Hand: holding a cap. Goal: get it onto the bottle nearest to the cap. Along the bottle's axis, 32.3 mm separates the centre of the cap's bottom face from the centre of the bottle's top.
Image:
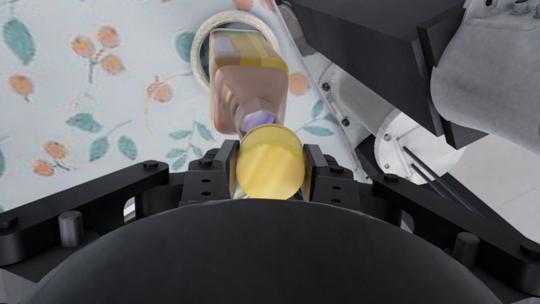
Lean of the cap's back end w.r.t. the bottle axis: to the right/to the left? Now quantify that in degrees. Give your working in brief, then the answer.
Leading end at (270, 154)
20 mm back along its center line: (270, 171)
If it were straight, that would be at (277, 174)
The difference has a component of 6.2 px to the left
At about 2.24 px/mm, that's 6.2 / 2.24 = 2.8 mm
Its back end leans asin(2.8 / 20) = 8° that way, so its leading end points to the right
Answer: left, 8°
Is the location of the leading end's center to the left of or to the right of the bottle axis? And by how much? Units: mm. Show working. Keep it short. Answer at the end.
Leading end at (270, 154), bottle at (259, 129)
Gap along the axis ≈ 32.3 mm
Pushed straight on, it lands at (262, 129)
Its miss has a component of 2.9 px to the right
Scale that way ≈ 1.73 px/mm
Offset = 2.9 / 1.73 = 1.7 mm
Answer: right, 1.7 mm
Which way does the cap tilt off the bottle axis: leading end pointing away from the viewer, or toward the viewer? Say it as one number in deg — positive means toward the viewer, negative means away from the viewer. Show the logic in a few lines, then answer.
Leading end at (270, 154)
20 mm back along its center line: (270, 171)
If it were straight, that would be at (277, 174)
The difference has a component of 4.6 px toward the viewer
At about 1.91 px/mm, that's 4.6 / 1.91 = 2.4 mm
Its back end leans asin(2.4 / 20) = 7° that way, so its leading end points away from the viewer
Answer: -7
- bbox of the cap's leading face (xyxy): [238, 123, 303, 183]
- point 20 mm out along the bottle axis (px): (264, 144)
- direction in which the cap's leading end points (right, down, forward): [0.02, -0.38, 0.93]
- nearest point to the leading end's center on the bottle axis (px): (267, 154)
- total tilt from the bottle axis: 11°
